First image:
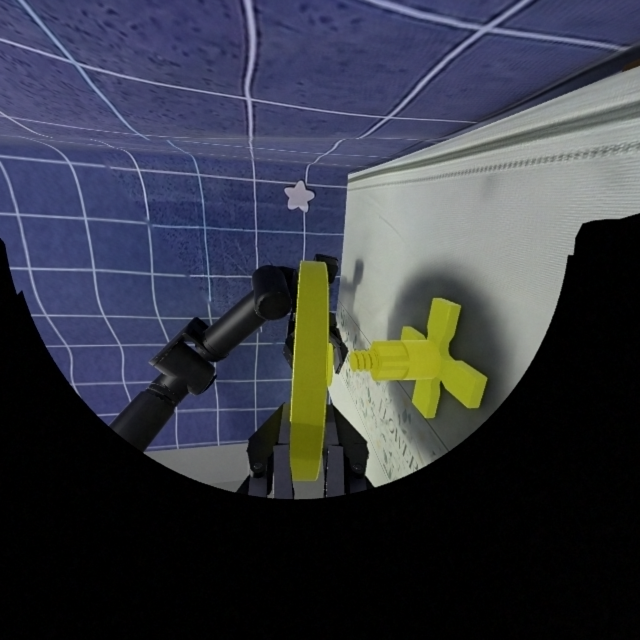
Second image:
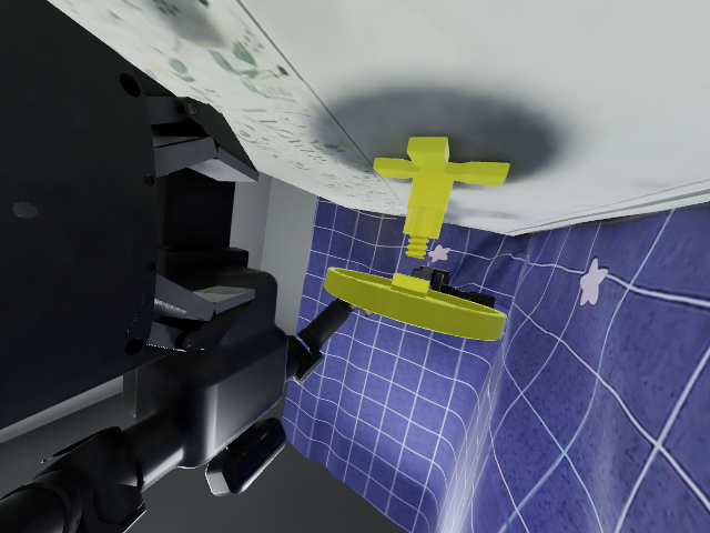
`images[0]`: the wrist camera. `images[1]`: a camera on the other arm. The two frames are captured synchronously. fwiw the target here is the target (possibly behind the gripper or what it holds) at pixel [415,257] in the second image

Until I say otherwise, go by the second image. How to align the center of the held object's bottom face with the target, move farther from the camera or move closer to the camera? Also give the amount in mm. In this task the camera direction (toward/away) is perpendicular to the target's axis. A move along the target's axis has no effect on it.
6 mm closer
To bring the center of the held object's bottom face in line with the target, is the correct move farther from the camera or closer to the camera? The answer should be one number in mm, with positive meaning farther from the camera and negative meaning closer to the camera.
-6
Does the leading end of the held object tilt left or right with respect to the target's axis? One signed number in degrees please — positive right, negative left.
1
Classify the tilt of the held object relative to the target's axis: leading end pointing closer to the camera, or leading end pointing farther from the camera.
Farther
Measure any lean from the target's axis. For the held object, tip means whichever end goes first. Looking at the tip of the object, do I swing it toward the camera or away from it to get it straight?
Toward
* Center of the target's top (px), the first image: (352,361)
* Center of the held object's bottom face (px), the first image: (330,364)
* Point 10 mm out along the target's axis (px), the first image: (342,361)
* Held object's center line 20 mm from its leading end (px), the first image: (310,363)
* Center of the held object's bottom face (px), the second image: (411,276)
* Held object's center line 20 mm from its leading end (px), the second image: (407,293)
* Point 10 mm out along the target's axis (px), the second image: (413,265)
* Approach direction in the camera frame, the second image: [0.19, -0.97, -0.16]
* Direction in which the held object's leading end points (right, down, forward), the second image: [0.24, -0.97, -0.03]
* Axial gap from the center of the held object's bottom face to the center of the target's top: 24 mm
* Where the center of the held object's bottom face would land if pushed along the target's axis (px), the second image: (416,256)
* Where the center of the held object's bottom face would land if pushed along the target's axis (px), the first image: (354,364)
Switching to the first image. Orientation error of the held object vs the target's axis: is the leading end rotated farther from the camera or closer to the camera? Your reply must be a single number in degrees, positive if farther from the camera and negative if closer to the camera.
-7
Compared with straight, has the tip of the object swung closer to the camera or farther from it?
closer
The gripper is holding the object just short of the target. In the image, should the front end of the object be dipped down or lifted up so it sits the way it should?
up
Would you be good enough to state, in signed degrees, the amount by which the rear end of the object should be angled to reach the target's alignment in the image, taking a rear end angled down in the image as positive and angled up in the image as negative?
+4°
